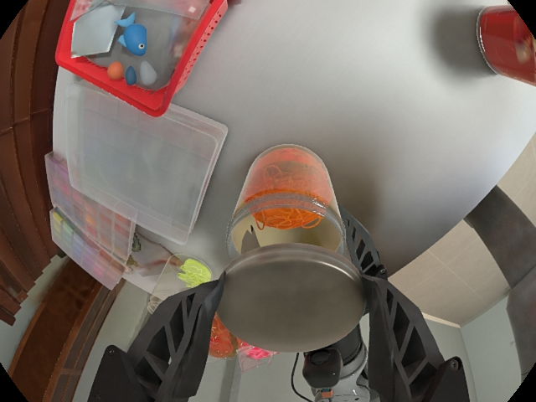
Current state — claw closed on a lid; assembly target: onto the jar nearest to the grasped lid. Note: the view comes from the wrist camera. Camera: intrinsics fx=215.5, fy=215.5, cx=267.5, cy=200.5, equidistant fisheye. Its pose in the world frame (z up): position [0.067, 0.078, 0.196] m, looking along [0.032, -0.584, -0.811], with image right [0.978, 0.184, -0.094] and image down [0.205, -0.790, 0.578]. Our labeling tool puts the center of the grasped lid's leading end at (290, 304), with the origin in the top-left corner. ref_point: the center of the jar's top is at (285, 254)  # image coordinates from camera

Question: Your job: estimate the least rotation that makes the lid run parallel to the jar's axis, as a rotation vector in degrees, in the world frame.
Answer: [14, 3, 0]
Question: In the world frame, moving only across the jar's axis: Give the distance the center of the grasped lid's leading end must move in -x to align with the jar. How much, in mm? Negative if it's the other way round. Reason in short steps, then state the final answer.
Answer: Move right ≈ -4.2 mm, along [0.97, 0.23, 0.00]
Move away from the camera ≈ -0.8 mm, along [0.23, -0.97, 0.00]
x: -4.2 × 0.97 + -0.8 × 0.23 = -4.3 mm
So: 4.3
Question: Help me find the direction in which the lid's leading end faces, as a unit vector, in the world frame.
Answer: [0.05, -0.25, -0.97]
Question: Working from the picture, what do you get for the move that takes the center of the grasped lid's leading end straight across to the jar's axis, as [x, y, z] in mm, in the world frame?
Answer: [-4.3, -0.2, 0.0]
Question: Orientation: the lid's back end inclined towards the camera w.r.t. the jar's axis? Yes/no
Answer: yes
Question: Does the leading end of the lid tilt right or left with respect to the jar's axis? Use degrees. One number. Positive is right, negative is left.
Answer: 0
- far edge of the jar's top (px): (284, 287)
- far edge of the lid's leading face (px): (287, 342)
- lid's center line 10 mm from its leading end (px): (289, 317)
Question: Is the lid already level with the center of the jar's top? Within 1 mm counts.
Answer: no
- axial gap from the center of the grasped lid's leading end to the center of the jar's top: 36.4 mm
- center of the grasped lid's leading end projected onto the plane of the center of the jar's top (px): (291, 255)
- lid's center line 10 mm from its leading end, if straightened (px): (289, 320)
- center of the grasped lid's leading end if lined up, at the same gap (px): (282, 303)
